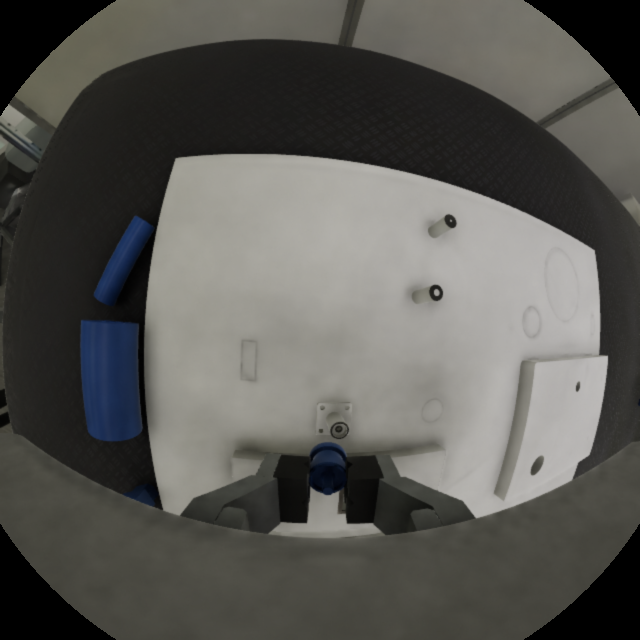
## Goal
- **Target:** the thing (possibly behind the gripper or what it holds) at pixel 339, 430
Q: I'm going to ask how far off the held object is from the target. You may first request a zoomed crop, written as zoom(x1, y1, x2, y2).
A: zoom(260, 380, 380, 500)
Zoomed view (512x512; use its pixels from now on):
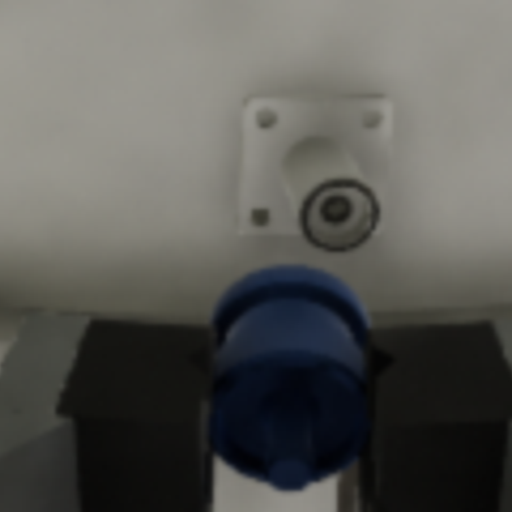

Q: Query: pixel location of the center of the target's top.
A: [340, 217]

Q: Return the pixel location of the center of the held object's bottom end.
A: [289, 332]

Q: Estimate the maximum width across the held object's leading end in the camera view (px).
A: 163

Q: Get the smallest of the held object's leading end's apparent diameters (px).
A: 135

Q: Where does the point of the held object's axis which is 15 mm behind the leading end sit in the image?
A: [289, 422]

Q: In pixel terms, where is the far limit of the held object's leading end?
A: [315, 394]

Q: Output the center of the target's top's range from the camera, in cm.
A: 11.9 cm

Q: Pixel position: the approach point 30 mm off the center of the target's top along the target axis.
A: [410, 354]

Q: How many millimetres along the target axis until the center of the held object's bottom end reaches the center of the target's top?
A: 17 mm

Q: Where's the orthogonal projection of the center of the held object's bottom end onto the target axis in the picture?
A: [376, 287]

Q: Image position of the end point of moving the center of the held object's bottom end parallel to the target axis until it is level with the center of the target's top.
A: [265, 256]

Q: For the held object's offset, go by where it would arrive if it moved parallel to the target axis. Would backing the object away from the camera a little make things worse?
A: Yes

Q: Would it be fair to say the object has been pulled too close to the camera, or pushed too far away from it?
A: pushed

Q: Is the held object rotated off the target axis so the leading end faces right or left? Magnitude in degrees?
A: 7.8° right

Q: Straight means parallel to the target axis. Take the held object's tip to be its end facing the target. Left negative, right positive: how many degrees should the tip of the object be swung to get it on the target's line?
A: -7.8°

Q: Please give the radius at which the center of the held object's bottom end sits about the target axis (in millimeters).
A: 9

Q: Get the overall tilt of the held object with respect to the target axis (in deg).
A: 8.1
